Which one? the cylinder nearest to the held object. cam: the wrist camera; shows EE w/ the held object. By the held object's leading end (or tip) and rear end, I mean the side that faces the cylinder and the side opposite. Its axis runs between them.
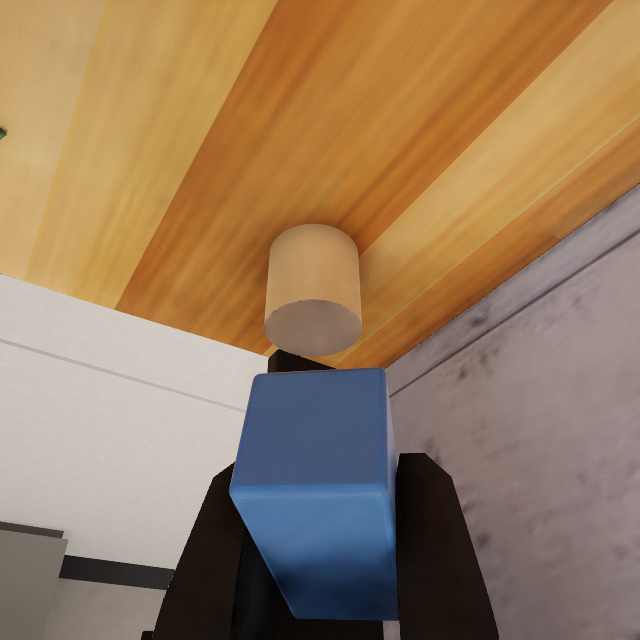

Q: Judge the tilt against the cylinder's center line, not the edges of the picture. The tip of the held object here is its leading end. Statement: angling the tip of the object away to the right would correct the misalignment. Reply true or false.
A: false
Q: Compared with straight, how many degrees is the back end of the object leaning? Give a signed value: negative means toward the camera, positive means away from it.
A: -11°
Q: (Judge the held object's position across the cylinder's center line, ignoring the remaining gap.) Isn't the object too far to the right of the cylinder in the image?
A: Yes
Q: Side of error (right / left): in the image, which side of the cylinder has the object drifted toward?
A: Right
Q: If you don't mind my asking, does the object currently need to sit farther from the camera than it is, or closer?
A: farther
